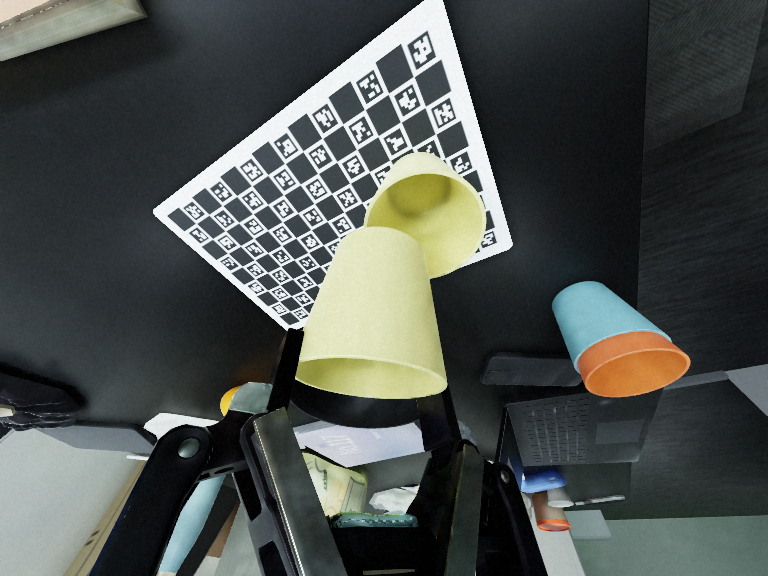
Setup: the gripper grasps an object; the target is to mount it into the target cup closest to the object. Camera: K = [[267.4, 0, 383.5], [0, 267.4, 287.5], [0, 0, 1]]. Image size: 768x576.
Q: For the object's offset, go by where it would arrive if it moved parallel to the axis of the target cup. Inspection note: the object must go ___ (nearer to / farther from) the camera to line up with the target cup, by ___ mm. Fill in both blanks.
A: Nearer to, 12.9 mm
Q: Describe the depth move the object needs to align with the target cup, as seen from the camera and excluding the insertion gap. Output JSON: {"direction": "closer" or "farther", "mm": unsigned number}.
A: {"direction": "closer", "mm": 12.9}
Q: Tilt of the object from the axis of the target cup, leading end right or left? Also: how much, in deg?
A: 3 deg right
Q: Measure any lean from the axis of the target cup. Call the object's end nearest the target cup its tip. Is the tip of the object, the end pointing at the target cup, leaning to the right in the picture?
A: Yes
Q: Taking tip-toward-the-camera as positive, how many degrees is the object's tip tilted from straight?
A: 17 degrees
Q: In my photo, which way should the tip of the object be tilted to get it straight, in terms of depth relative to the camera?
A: Away from the camera
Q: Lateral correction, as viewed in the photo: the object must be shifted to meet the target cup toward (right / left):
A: Right
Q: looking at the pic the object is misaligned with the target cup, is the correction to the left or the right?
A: to the right
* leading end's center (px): (381, 257)
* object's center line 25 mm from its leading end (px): (377, 289)
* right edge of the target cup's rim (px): (481, 231)
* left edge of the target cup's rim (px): (367, 233)
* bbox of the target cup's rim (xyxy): [367, 173, 482, 277]
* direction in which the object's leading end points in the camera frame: [0.08, -0.84, 0.54]
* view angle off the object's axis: 51 deg
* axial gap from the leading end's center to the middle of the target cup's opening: 8.9 mm
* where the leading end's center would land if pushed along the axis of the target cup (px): (382, 249)
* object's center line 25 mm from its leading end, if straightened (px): (378, 280)
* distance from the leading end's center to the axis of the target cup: 30.4 mm
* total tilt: 17 deg
